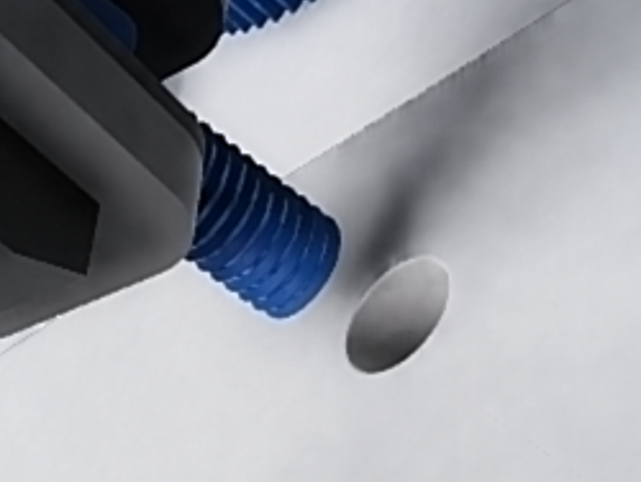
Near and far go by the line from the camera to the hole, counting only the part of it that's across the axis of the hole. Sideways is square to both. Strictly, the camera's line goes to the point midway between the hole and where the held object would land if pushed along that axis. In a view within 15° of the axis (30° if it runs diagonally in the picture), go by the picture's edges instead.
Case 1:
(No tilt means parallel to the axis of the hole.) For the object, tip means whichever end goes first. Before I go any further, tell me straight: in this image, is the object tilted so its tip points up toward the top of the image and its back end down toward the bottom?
Yes

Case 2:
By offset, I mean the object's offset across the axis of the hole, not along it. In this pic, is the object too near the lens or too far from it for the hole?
Too far

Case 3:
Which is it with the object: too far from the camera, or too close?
Too far from the camera, 4.7 mm.

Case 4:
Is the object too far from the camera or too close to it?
Too far from the camera, by 4.7 mm.
